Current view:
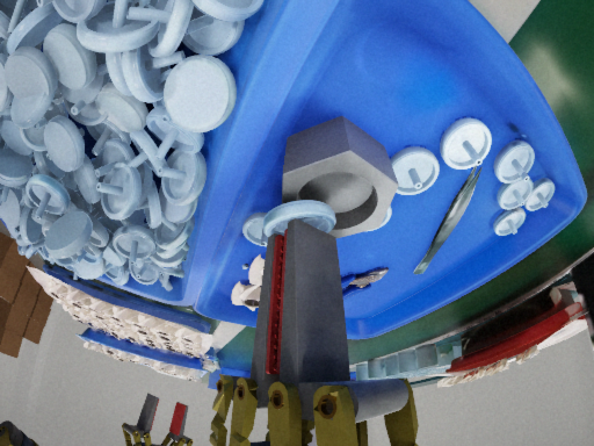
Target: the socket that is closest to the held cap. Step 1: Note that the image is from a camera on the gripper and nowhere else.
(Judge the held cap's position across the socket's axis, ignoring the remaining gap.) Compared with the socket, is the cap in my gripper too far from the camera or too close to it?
It's too far from the camera.
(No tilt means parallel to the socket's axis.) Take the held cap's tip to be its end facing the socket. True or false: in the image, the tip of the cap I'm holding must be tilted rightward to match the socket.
True
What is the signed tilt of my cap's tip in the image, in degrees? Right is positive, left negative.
-8°
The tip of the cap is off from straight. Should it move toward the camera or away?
away
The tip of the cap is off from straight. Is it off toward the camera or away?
toward
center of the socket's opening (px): (337, 204)
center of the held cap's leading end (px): (298, 216)
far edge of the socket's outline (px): (335, 229)
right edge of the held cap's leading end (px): (332, 211)
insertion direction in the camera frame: [0.04, -0.77, 0.64]
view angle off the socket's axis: 46°
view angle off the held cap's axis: 66°
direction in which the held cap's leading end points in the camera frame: [-0.13, -0.91, 0.39]
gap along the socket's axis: 5.4 mm
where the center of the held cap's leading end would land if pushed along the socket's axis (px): (298, 207)
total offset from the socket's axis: 17.8 mm
